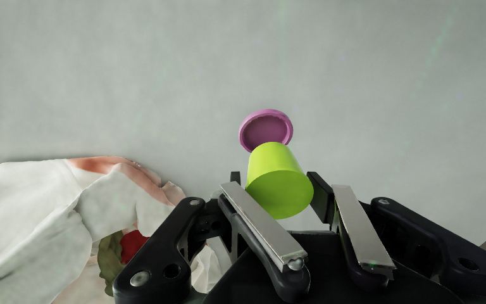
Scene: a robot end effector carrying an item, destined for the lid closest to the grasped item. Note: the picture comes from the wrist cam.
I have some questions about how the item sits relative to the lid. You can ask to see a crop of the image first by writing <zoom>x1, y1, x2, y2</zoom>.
<zoom>180, 100, 340, 260</zoom>
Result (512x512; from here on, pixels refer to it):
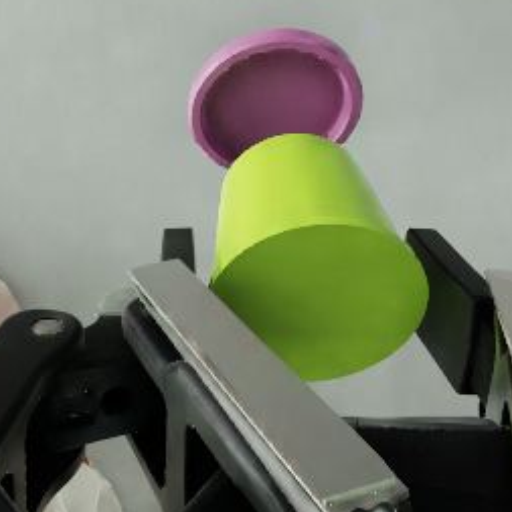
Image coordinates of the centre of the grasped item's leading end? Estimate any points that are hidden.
(291, 189)
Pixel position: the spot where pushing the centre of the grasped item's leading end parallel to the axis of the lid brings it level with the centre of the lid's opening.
(281, 138)
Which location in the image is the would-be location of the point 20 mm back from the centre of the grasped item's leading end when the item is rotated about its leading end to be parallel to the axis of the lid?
(301, 240)
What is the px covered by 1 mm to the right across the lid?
3.5
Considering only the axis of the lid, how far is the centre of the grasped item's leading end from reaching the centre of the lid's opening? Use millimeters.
24 mm
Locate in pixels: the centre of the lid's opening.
(275, 112)
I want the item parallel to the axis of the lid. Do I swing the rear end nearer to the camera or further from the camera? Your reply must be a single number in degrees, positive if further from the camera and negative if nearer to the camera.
+7
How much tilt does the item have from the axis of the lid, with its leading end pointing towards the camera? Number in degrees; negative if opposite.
-7
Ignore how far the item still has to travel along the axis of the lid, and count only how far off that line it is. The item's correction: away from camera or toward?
Toward the camera.
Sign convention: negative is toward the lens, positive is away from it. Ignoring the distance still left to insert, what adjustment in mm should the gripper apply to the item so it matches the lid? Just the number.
-9
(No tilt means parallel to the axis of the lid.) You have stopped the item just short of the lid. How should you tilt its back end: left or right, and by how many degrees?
Left, 3°
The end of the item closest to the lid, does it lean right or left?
It leans left.
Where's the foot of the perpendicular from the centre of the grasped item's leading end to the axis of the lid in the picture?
(284, 162)
